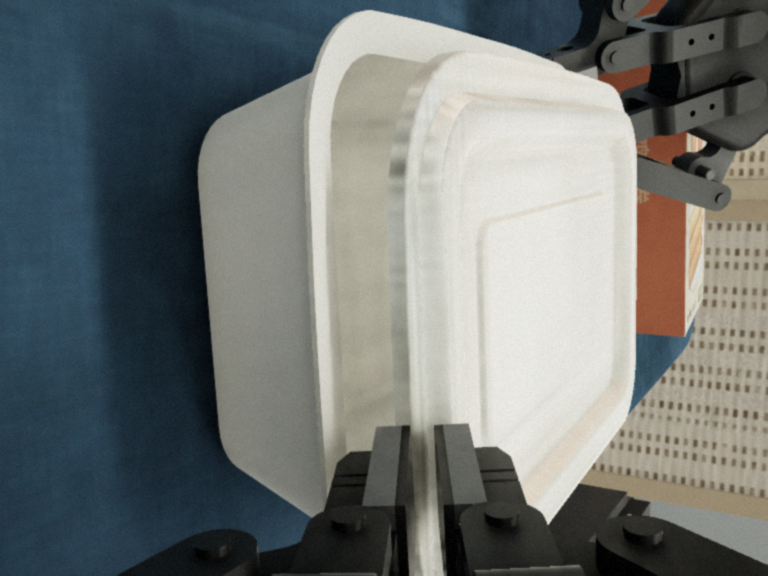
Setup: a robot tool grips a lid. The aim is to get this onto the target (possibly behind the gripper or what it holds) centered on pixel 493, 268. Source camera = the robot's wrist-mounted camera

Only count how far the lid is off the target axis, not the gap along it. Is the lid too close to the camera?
No.

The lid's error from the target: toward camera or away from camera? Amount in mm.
Away from camera, 10.8 mm.

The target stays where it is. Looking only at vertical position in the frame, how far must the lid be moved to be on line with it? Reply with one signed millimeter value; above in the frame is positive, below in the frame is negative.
+7.5 mm
